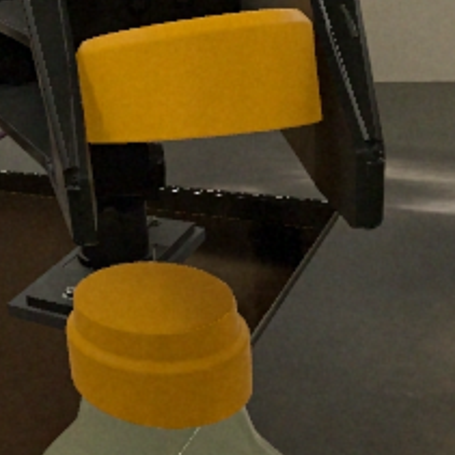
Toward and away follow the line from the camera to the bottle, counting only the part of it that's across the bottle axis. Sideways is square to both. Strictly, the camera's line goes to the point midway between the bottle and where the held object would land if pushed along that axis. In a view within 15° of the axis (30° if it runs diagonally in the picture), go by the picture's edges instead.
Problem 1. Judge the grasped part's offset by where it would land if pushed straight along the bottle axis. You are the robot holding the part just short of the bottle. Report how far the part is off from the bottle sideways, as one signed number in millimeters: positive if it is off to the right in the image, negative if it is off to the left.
+8.9 mm
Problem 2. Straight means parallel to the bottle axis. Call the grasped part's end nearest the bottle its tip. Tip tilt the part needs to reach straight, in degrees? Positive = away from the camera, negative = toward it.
+13°
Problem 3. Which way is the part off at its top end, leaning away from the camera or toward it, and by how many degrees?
Away from the camera, 13°
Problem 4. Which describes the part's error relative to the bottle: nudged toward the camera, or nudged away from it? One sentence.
It's nudged toward the camera.
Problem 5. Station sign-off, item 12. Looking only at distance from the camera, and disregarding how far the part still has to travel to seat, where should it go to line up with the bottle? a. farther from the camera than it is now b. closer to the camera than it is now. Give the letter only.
a
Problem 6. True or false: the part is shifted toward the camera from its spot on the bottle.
True
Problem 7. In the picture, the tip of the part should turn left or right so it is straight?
left
